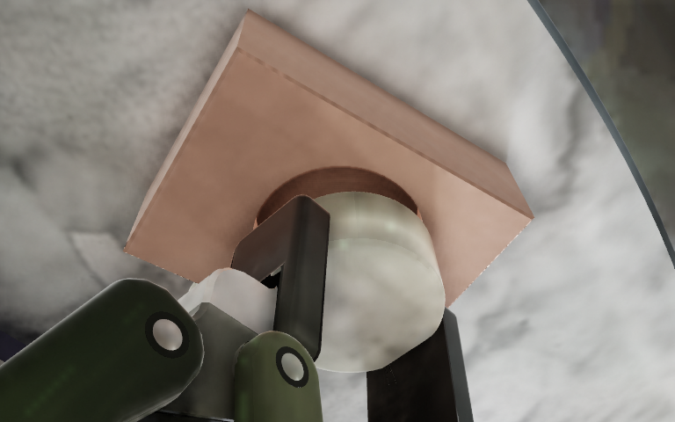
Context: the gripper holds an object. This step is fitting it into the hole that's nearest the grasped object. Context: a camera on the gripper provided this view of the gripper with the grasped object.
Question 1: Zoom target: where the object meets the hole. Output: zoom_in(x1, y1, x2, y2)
zoom_in(140, 70, 470, 400)
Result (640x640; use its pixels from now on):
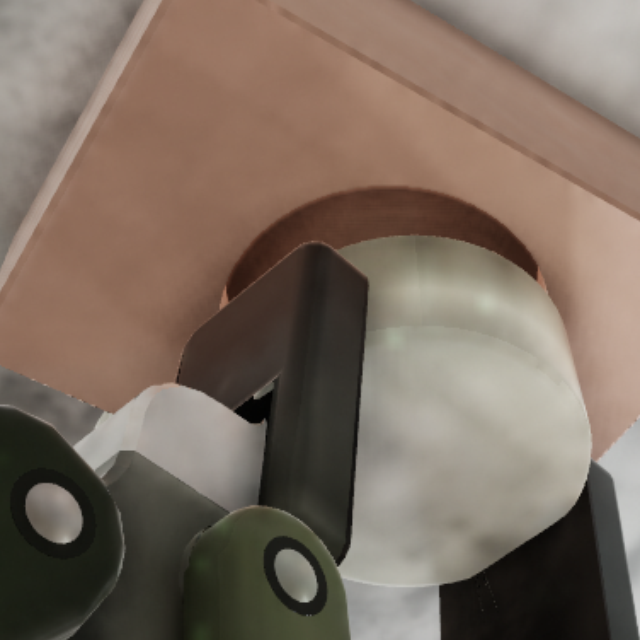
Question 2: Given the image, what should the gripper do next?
Move the object 2 mm left and 4 mm towards the camera. Then slide it straight in.
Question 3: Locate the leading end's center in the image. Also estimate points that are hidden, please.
(407, 370)
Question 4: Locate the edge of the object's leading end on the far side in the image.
(415, 486)
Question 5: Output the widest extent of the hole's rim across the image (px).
331 px
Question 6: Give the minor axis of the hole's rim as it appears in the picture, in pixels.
267 px
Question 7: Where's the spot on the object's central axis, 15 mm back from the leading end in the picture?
(415, 462)
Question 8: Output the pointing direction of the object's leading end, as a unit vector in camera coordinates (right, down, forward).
[-0.04, -0.57, 0.82]
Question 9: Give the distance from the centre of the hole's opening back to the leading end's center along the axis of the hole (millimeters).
2 mm
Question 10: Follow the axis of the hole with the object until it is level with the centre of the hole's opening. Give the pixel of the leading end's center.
(406, 359)
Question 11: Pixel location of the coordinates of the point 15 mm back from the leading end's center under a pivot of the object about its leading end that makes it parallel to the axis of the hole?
(415, 460)
